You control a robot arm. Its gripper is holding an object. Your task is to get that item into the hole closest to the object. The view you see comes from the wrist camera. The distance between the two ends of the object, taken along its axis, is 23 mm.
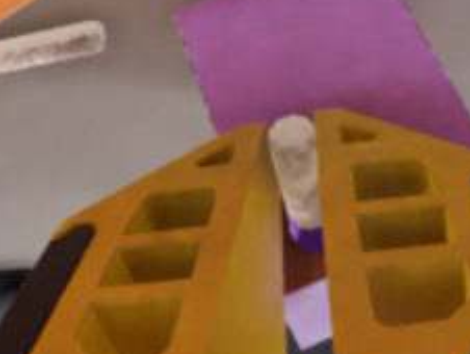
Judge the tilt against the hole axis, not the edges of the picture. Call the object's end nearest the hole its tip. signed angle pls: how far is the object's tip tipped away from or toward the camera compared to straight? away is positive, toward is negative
-13°
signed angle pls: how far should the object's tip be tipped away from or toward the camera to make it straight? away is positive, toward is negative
+13°
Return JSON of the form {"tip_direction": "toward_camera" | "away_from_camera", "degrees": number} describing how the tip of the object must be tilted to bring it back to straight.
{"tip_direction": "away_from_camera", "degrees": 13}
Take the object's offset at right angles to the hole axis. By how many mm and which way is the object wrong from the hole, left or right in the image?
1.6 mm left
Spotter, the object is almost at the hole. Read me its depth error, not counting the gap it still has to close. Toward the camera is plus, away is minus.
-0.7 mm
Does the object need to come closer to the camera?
Yes.
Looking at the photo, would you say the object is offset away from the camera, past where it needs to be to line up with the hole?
Yes
